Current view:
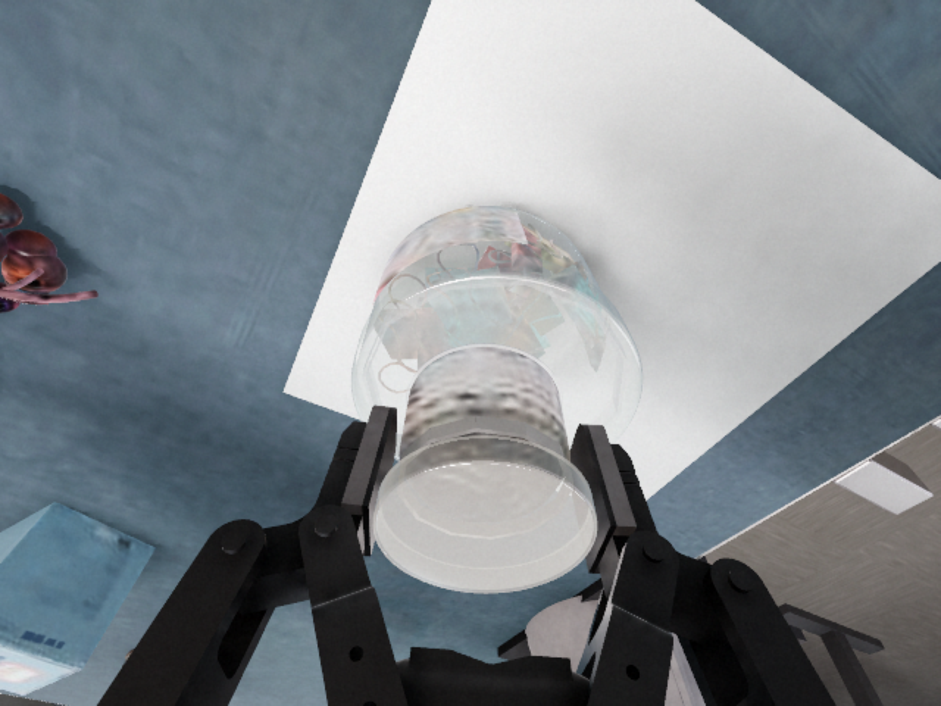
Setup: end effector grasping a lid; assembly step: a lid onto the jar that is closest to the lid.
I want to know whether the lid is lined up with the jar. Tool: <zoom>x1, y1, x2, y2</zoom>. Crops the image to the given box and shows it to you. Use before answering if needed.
<zoom>300, 280, 630, 610</zoom>
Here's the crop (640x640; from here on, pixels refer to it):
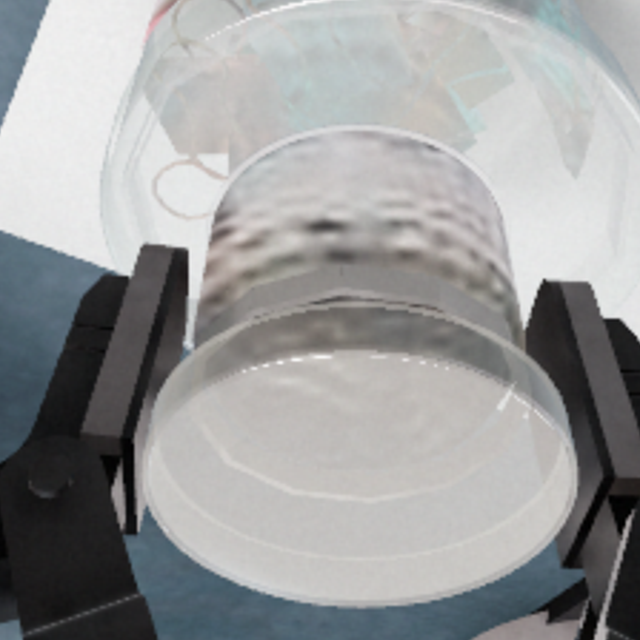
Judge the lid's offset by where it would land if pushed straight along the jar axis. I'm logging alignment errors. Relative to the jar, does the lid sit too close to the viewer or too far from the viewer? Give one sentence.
It sits too close to the viewer.
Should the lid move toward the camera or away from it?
away
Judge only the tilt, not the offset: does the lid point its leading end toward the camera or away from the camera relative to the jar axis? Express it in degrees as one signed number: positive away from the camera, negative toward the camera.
1
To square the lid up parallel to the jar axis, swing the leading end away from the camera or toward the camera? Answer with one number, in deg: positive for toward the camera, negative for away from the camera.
1
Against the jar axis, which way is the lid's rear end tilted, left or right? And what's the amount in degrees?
0°
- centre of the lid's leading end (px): (358, 447)
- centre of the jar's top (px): (358, 407)
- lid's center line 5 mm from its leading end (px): (358, 478)
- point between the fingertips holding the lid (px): (360, 309)
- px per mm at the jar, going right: 6.6
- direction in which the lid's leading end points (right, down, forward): [0.02, -0.59, 0.81]
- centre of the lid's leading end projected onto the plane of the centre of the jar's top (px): (358, 389)
